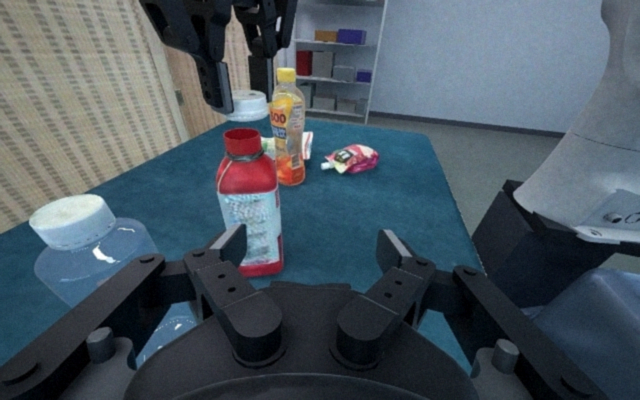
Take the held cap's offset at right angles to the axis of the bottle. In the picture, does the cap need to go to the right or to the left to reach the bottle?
It needs to go to the left.
